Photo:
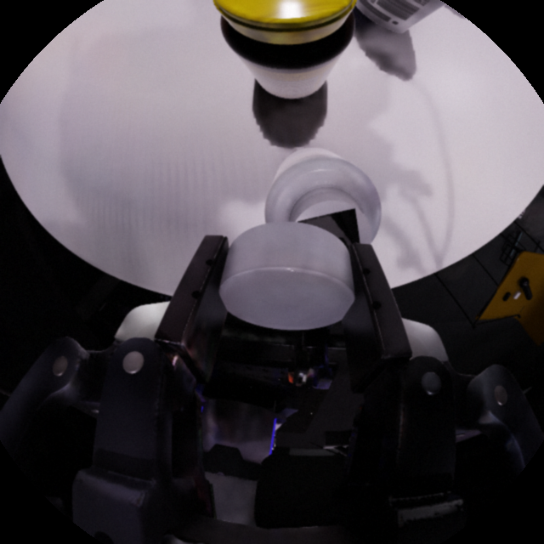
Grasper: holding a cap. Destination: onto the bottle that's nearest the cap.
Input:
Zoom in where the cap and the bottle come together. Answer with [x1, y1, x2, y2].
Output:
[150, 80, 410, 340]
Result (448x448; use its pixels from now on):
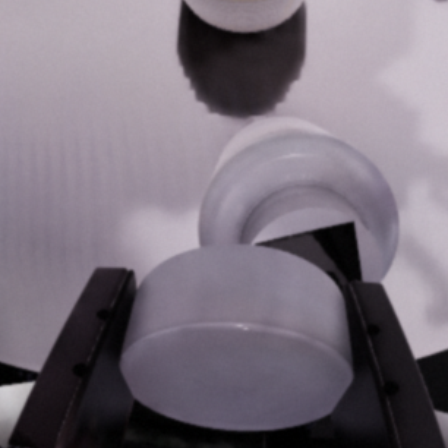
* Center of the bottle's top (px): (314, 276)
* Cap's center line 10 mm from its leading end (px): (236, 369)
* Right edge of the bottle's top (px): (382, 269)
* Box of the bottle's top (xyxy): [242, 207, 382, 334]
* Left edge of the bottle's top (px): (242, 284)
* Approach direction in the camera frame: [0.09, -0.58, 0.81]
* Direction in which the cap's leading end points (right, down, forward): [0.09, -0.83, 0.55]
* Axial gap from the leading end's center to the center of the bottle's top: 14.5 mm
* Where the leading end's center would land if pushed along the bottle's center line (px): (241, 284)
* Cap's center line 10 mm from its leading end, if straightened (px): (237, 356)
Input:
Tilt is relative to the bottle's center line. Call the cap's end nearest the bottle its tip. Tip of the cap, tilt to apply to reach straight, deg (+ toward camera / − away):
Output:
-20°
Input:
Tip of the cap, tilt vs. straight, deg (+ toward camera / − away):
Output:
20°
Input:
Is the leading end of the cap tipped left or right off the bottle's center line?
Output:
Right
